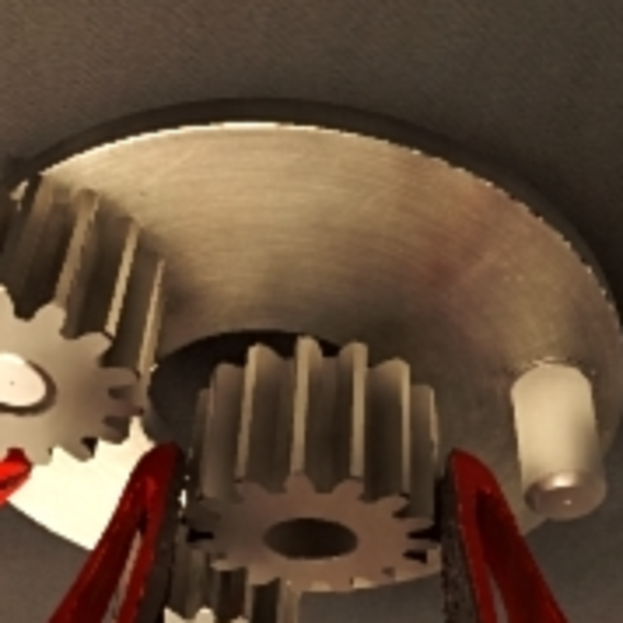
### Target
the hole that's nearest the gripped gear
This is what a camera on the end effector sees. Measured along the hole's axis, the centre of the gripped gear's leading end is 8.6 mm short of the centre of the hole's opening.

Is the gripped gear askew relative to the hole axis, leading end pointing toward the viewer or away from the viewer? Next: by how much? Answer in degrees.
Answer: 4.3° toward
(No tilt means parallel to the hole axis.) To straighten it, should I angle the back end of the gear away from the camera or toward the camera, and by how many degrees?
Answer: Toward the camera, 4.3 degrees
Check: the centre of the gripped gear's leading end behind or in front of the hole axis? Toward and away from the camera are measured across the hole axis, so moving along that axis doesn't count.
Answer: In front
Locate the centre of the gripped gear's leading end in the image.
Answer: [317, 411]
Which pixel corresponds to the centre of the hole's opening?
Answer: [269, 421]
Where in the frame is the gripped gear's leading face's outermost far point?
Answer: [311, 473]
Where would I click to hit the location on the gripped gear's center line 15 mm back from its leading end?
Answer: [314, 484]
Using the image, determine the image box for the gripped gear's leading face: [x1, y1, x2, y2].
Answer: [199, 336, 437, 473]
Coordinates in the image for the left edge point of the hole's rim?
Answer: [139, 413]
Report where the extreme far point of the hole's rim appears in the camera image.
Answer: [267, 494]
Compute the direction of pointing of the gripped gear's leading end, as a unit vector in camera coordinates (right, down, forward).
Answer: [0.07, -0.82, 0.56]
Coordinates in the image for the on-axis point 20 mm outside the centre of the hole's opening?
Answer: [262, 507]
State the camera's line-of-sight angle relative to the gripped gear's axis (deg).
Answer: 55.4
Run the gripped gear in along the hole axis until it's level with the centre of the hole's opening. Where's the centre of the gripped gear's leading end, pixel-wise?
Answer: [319, 374]
